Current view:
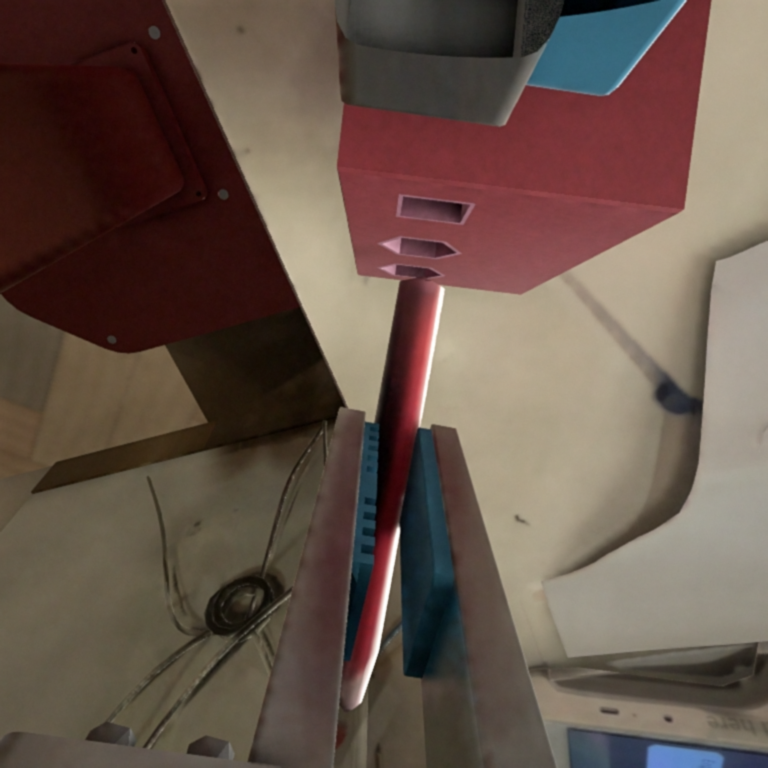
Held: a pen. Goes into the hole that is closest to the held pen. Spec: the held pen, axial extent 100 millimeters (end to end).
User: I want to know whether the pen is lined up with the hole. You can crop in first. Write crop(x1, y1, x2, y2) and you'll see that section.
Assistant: crop(270, 200, 510, 440)
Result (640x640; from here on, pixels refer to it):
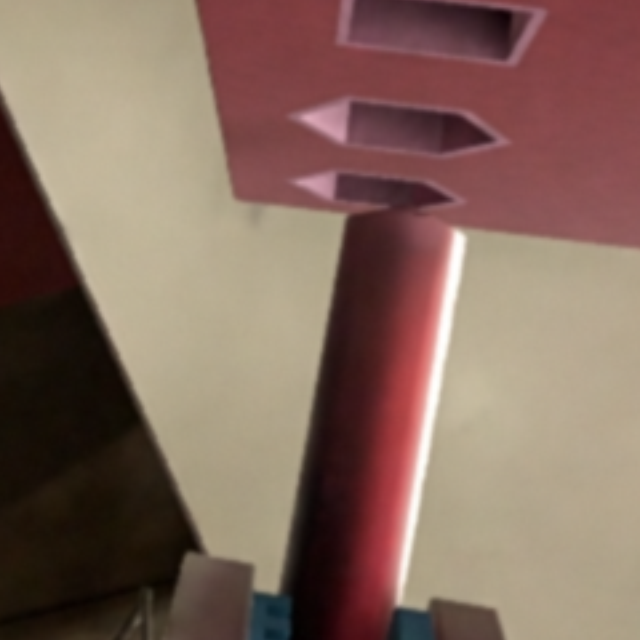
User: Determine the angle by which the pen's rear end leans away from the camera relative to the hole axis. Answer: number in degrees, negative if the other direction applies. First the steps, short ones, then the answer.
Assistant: If it were straight, the pen would be seen about 80° from end-on
It's seen about 77° from end-on
Its rear end leans 80 - 77 = 3° closer to the camera, so its leading end points farther from the camera
=> -3
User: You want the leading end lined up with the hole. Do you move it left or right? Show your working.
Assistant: Leading end at [409, 203], hole at [399, 129]
Gap along the axis ≈ 4.8 mm
Pushed straight in, it lands at [416, 147]
Its miss has a component of 19.0 px right
Scale that way ≈ 12.01 px/mm
Offset = 19.0 / 12.01 = 1.6 mm
=> left
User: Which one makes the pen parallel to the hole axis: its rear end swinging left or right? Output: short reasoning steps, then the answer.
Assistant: Leading end at [409, 203]
30 mm back along its center line: [348, 549]
If it were straight, that would be at [368, 551]
The difference has a component of 20.2 px left
At about 11.7 px/mm, that's 20.2 / 11.7 = 1.7 mm
Its rear end leans asin(1.7 / 30) = 3° that way, so its leading end points right
=> right
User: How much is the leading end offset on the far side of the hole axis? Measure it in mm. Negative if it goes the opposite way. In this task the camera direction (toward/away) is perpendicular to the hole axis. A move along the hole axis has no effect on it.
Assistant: 6.0
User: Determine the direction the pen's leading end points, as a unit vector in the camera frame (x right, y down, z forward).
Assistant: [0.18, -0.98, 0.02]
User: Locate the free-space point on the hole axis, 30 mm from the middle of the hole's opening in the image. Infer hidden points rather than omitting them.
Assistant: [355, 495]
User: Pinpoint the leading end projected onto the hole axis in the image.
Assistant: [392, 188]
